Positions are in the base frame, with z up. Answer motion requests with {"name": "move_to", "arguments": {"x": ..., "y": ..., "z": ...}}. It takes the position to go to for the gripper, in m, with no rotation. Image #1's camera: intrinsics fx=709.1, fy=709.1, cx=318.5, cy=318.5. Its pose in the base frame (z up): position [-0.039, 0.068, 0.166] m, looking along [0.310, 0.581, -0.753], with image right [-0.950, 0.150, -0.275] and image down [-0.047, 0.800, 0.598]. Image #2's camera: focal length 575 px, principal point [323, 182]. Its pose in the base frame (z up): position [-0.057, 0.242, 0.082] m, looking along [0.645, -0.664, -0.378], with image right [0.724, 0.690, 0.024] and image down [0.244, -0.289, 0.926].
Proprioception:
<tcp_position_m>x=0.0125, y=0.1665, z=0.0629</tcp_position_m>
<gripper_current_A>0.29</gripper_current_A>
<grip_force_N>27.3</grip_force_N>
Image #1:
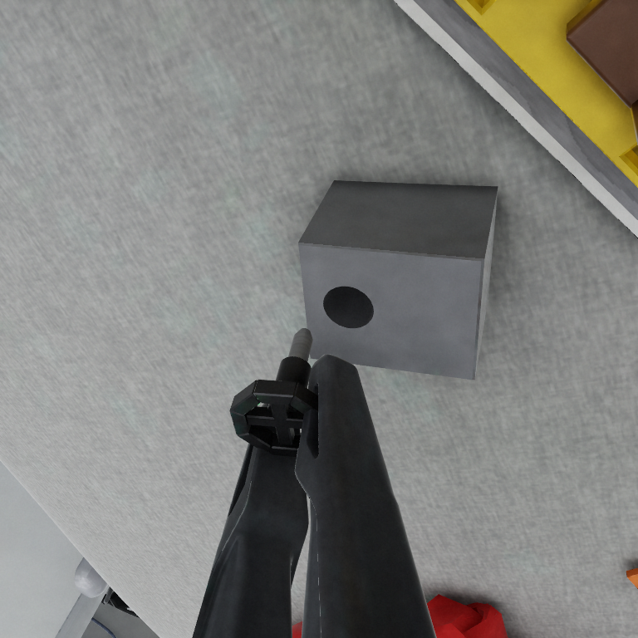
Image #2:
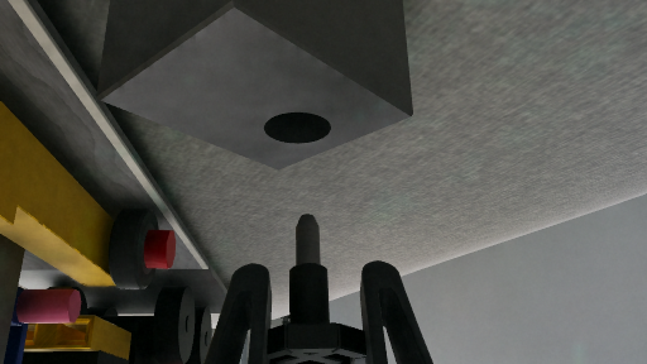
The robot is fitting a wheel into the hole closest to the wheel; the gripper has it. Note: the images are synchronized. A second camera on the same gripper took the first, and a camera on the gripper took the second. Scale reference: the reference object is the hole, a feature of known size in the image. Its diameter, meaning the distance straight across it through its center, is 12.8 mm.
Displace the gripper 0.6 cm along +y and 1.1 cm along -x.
{"name": "move_to", "arguments": {"x": 0.0015, "y": 0.1725, "z": 0.0629}}
